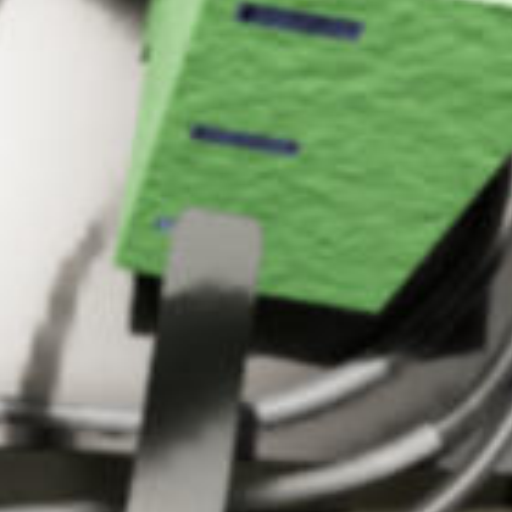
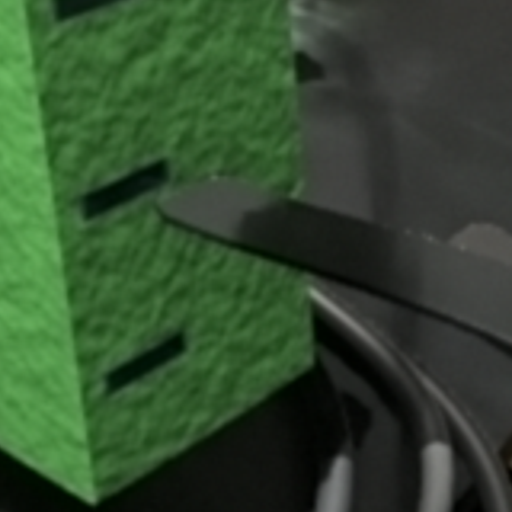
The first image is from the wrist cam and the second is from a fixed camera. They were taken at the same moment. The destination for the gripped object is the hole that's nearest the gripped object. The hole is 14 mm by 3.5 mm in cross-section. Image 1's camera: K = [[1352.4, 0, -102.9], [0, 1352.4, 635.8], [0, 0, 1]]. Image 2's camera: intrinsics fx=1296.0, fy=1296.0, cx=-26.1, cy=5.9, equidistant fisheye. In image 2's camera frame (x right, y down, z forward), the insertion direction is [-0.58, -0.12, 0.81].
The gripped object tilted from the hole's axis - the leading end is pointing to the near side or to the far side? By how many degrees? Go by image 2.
2° to the near side
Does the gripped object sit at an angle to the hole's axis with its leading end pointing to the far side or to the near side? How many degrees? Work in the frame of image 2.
2° to the near side
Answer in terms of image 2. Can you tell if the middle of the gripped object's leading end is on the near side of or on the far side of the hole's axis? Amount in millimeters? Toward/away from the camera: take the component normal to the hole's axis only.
4 mm to the near side
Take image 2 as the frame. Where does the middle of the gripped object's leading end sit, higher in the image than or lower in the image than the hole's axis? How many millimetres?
2 mm higher
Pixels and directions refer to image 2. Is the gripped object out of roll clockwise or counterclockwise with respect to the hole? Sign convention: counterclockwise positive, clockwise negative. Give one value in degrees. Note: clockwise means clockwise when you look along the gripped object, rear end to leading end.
-2
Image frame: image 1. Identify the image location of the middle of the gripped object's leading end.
(222, 212)
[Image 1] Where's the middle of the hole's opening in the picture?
(244, 140)
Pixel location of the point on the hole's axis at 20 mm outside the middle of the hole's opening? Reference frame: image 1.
(224, 271)
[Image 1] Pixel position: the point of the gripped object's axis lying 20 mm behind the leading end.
(198, 352)
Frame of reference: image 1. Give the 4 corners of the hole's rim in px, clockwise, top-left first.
(198, 125), (297, 142), (290, 155), (192, 138)
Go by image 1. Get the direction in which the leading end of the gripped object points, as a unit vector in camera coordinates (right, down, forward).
[0.18, -0.98, 0.12]
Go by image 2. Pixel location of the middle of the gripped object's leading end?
(184, 192)
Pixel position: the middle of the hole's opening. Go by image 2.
(126, 189)
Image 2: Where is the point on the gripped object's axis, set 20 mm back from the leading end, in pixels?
(311, 242)
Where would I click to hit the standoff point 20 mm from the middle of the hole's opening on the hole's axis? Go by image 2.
(237, 226)
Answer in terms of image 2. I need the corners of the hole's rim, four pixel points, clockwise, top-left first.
(83, 195), (163, 158), (166, 182), (87, 220)
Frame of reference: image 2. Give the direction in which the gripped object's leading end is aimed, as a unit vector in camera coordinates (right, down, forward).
[-0.58, -0.18, 0.79]
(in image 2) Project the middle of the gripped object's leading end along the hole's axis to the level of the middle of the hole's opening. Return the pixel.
(110, 168)
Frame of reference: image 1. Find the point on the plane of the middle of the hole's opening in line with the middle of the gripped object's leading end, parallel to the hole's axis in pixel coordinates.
(236, 123)
